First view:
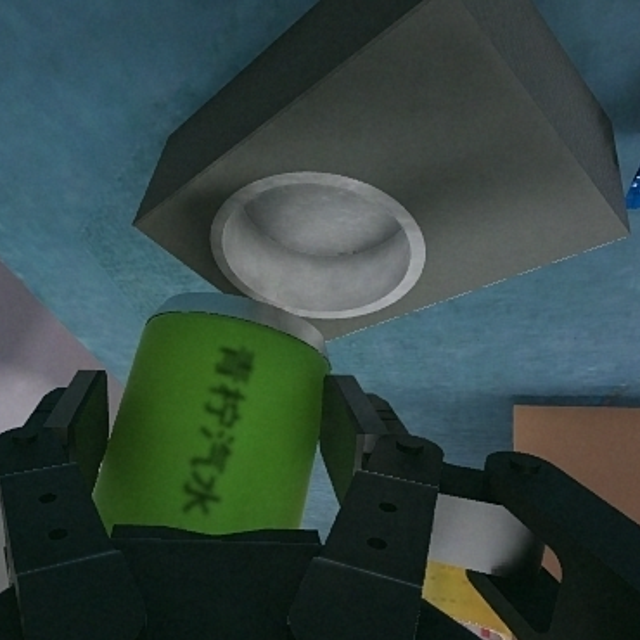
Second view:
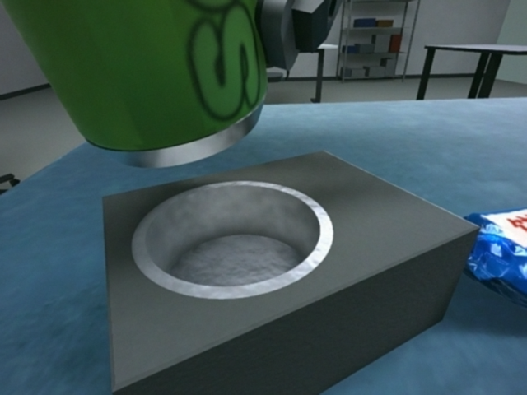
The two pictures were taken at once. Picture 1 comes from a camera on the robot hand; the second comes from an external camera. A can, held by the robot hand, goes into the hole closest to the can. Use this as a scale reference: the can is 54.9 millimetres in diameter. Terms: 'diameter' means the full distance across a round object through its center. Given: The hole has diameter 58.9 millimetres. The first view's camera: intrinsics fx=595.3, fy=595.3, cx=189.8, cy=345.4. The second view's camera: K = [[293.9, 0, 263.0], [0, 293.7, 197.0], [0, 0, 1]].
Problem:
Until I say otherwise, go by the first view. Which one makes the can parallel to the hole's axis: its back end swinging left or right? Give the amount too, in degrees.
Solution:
0.9° right

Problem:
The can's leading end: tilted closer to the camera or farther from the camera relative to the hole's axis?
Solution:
Closer

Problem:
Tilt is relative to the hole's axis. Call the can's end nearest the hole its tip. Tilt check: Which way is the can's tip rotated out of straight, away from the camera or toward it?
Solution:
The tip is rotated 14.2° toward the camera.

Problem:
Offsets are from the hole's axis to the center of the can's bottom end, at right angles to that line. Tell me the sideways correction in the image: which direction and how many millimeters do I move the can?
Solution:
Right, 16 mm

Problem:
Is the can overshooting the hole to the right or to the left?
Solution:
left
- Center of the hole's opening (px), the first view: (312, 255)
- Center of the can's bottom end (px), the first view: (242, 328)
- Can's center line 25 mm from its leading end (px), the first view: (221, 410)
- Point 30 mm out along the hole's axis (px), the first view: (297, 332)
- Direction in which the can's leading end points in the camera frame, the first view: [0.26, -0.92, 0.28]
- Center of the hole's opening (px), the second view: (234, 223)
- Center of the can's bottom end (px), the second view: (184, 122)
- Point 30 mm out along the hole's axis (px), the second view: (228, 139)
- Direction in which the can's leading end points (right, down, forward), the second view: [0.13, 0.74, 0.66]
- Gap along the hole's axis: 34 mm
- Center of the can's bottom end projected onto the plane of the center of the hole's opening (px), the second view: (197, 212)
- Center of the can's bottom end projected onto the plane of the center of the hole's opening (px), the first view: (263, 244)
